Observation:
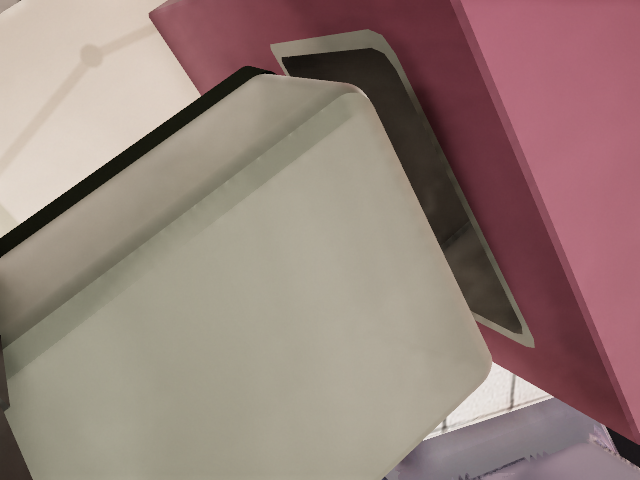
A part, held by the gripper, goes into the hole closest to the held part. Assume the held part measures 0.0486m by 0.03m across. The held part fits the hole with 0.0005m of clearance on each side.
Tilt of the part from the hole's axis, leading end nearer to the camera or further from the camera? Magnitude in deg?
Nearer, 1°

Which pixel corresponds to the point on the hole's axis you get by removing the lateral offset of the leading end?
(366,222)

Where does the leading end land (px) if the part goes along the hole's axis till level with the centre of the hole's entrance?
(414,182)

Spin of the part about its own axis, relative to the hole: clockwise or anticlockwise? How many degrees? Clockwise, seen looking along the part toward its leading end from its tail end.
Clockwise, 5°

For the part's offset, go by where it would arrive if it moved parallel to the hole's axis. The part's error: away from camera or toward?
Toward the camera.

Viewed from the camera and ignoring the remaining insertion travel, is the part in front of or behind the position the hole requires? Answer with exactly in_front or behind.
in_front

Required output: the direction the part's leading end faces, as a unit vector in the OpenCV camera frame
[0.76, -0.62, 0.22]

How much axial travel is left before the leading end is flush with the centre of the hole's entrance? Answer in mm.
7.1 mm

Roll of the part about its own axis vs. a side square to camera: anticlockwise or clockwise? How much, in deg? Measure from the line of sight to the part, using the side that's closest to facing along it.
Clockwise, 34°

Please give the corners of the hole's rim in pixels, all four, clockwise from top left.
(277,54), (385,47), (528,339), (409,281)

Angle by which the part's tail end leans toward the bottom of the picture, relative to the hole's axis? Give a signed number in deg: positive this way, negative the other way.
-1

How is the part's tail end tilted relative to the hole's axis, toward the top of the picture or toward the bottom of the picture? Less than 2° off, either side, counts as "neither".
neither

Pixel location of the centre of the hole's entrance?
(400,193)
